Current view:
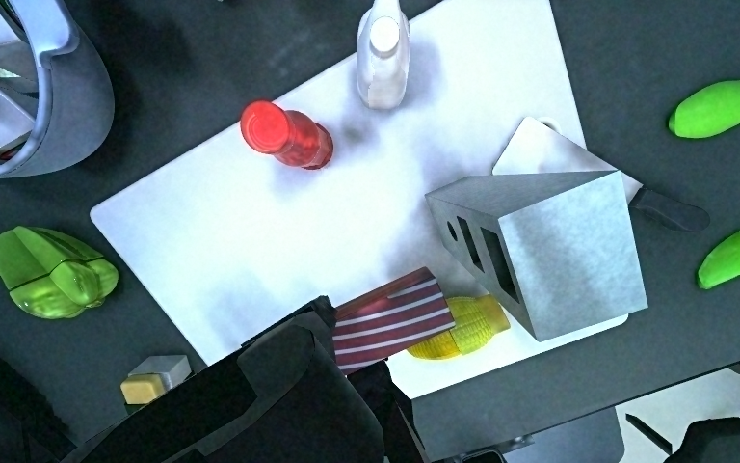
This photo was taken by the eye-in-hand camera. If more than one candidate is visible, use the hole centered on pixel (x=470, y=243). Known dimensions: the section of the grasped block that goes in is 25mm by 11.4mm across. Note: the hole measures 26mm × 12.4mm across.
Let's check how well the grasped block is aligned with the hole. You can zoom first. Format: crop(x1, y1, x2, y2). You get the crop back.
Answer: crop(310, 100, 590, 380)
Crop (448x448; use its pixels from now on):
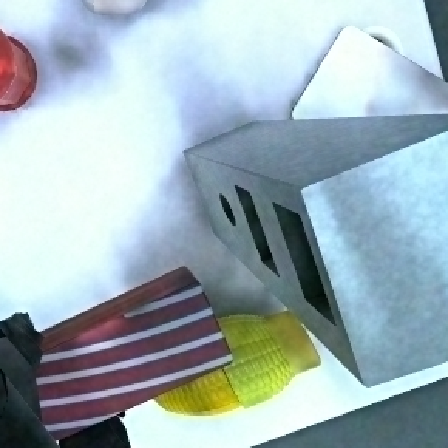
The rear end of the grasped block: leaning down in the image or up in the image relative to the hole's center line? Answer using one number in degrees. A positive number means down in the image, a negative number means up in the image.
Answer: +4
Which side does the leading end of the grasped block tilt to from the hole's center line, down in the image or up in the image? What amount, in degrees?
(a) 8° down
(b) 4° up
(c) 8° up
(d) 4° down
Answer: b
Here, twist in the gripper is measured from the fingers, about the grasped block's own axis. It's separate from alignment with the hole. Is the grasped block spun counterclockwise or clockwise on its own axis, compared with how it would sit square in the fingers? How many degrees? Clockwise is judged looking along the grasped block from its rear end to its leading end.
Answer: 0°
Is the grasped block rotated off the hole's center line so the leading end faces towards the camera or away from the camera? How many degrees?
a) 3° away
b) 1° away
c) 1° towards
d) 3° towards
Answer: a
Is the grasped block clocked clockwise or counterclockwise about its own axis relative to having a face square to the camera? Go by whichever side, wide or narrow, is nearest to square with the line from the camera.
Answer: Clockwise
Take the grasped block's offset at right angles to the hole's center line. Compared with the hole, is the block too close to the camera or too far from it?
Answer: Too close
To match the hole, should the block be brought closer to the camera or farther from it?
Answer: Farther
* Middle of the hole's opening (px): [256, 229]
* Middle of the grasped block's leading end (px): [210, 311]
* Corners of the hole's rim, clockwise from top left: [233, 184], [249, 191], [280, 278], [261, 261]
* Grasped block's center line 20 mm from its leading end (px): [140, 343]
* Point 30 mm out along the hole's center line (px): [156, 268]
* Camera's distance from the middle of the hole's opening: 11.4 cm
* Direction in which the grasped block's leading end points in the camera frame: [0.90, -0.43, -0.05]
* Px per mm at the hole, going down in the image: 3.6
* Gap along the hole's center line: 21 mm
